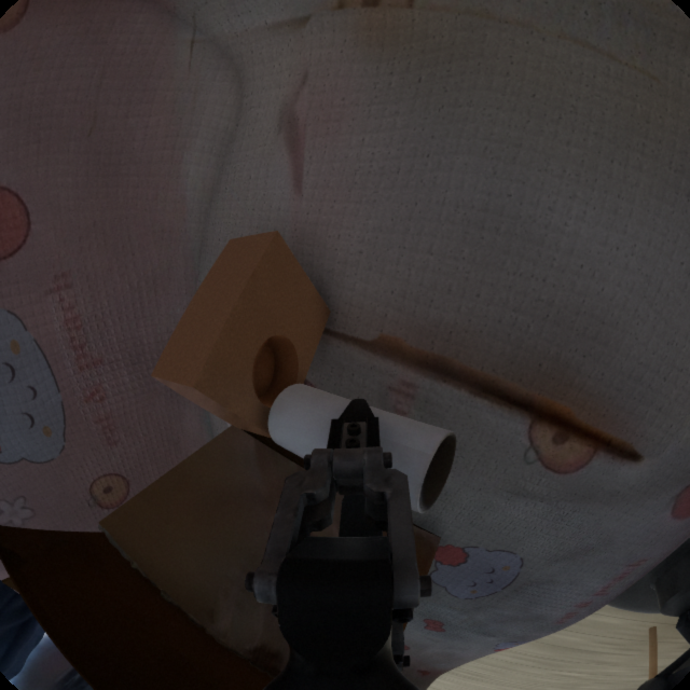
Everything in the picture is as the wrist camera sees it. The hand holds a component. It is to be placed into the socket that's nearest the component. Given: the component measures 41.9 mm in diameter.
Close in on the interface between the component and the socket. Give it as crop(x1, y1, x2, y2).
crop(120, 310, 460, 650)
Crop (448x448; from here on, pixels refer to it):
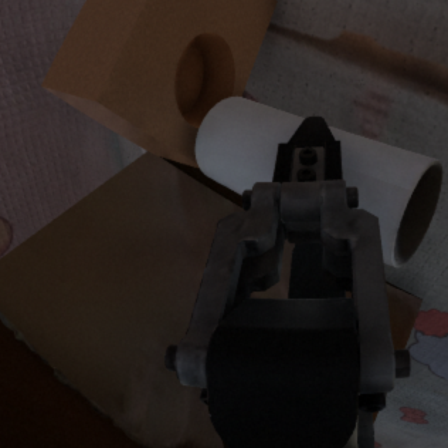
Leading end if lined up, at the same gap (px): (220, 82)
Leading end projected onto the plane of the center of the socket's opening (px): (216, 135)
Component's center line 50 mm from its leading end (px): (312, 174)
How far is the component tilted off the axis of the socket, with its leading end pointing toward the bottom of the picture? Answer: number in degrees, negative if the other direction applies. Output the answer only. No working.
-7.8
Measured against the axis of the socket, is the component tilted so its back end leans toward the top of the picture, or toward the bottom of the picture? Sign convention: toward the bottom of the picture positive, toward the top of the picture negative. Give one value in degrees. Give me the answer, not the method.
7.8
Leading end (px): (228, 138)
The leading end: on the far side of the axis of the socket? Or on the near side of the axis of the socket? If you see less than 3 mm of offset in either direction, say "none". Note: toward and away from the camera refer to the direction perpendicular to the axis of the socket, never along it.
Far side
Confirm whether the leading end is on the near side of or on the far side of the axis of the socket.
Far side
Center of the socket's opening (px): (207, 80)
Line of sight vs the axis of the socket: 51.8°
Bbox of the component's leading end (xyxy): [194, 96, 258, 179]
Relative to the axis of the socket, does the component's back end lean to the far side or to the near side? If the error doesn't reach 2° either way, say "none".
Near side
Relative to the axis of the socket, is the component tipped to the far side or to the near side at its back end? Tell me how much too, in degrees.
Near side, 9.4°
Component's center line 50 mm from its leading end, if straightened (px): (324, 158)
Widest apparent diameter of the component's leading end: 87 px
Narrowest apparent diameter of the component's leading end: 59 px
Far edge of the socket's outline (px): (233, 87)
